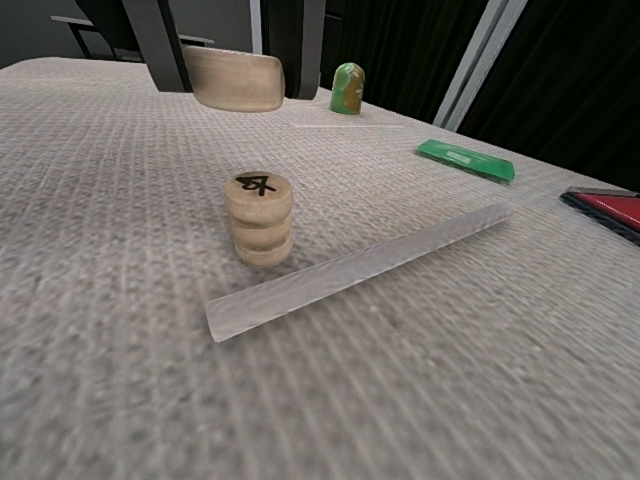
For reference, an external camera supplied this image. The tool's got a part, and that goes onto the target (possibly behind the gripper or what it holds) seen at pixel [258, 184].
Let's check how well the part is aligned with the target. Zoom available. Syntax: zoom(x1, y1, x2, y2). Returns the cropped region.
zoom(130, 0, 390, 260)
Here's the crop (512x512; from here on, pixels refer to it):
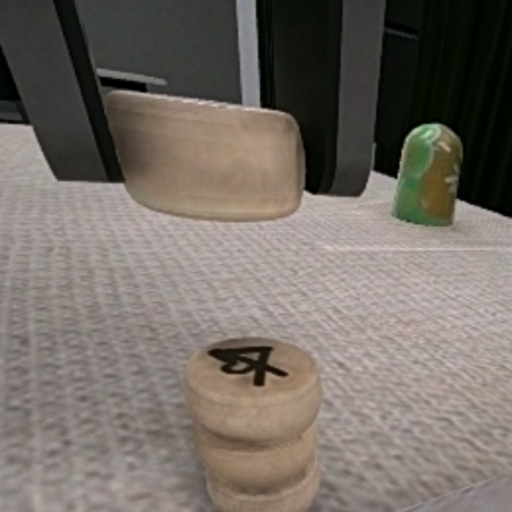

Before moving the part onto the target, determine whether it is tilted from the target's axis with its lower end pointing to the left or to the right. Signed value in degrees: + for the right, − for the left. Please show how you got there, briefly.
Lower end at [220, 205]
10 mm back along its center line: [207, 115]
If it were straight, that would be at [208, 115]
The difference has a component of 0.9 px to the left
At about 8.23 px/mm, that's 0.9 / 8.23 = 0.1 mm
Its top leans asin(0.1 / 10) = 1° that way, so its lower end points to the right
Answer: 1

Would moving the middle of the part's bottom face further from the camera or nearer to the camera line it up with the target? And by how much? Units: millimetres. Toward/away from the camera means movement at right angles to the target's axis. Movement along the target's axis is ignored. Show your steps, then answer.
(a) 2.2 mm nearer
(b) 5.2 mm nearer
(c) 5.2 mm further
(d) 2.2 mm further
Lower end at [220, 205], target at [253, 362]
Gap along the axis ≈ 22.9 mm
Pushed straight on, it lands at [239, 349]
Its miss has a component of 13.5 px further from the camera
Scale that way ≈ 2.61 px/mm
Offset = 13.5 / 2.61 = 5.2 mm
Answer: b
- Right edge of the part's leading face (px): [300, 211]
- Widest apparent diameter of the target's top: 133 px
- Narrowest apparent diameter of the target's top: 64 px
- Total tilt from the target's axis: 1 degree
